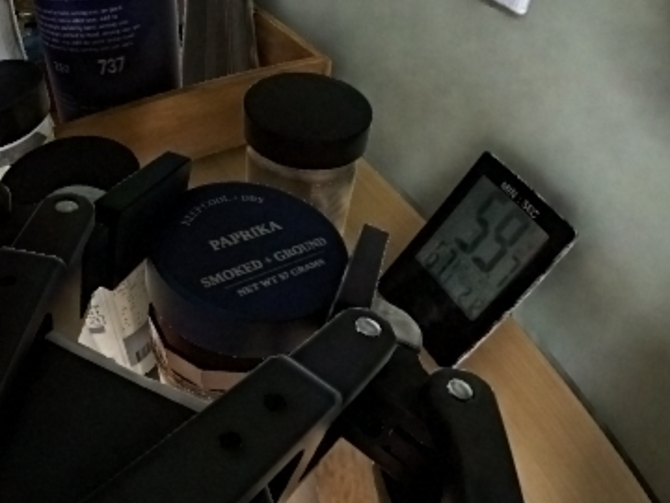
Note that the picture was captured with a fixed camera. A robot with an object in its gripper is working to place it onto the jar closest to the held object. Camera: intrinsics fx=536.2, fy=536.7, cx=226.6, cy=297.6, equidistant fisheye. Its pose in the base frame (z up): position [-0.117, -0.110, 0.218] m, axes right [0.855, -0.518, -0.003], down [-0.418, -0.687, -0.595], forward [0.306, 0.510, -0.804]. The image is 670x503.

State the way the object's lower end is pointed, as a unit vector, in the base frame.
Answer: [-0.16, 0.00, -0.99]
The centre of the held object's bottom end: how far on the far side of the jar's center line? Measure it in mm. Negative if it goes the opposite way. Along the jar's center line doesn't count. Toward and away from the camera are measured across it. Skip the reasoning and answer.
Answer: 2.7
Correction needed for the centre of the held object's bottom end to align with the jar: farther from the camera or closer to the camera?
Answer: closer
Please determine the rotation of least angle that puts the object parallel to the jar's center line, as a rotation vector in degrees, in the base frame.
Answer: [0, -9, 0]
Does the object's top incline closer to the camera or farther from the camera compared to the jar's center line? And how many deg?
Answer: farther, 5°
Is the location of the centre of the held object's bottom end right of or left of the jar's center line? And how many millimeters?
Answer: right, 2.9 mm
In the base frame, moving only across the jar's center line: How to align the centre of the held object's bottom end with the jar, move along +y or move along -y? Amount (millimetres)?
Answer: -y, 0.7 mm
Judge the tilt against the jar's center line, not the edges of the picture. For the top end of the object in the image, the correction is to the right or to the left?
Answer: left
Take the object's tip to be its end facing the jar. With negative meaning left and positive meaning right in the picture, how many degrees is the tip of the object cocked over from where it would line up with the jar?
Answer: -8°
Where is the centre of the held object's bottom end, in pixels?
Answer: (242, 278)
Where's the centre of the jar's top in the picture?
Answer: (231, 300)
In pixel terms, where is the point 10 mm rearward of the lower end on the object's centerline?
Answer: (249, 251)
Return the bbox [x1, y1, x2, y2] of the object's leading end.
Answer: [145, 215, 336, 358]
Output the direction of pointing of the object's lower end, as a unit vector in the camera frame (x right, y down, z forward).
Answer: [-0.13, 0.65, 0.75]
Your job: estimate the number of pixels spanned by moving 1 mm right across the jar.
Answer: 3.8
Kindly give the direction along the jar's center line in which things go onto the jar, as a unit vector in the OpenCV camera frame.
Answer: [0.00, 0.59, 0.80]
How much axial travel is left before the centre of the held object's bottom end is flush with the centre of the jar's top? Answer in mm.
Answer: 5.8 mm
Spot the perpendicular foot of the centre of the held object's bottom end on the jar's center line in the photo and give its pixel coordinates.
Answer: (231, 287)
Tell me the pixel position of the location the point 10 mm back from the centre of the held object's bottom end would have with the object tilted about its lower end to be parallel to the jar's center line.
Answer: (243, 253)
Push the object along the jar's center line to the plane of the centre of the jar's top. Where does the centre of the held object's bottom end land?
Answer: (242, 292)
